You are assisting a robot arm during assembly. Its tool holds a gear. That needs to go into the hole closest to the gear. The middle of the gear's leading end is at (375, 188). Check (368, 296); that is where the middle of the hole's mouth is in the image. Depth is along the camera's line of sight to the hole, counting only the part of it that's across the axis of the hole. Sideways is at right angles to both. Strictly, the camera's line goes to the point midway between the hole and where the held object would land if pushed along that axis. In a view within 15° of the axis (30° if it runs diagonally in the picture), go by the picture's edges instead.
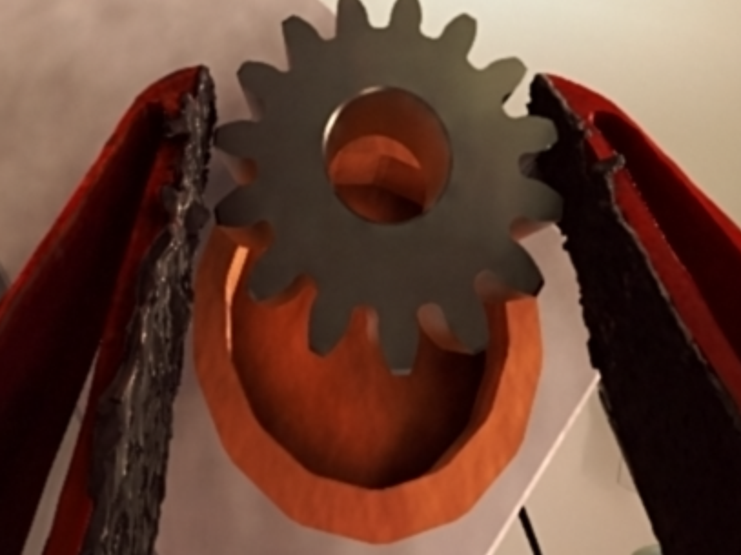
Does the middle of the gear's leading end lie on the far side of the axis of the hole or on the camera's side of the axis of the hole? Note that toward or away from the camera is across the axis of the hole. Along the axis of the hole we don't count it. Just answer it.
Far side

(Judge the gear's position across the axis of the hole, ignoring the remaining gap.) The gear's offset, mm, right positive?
-5 mm

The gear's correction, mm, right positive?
5 mm

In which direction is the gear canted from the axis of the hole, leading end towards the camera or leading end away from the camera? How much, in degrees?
10° away

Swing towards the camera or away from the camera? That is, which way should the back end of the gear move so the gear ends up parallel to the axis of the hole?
Away
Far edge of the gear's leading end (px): (427, 62)
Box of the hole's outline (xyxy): [227, 153, 507, 486]

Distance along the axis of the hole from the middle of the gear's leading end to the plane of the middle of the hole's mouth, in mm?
Can't tell exactly when looking along the axis: about 12 to 25 mm. A look from the side would settle it.
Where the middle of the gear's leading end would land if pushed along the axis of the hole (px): (365, 219)
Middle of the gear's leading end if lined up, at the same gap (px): (379, 271)
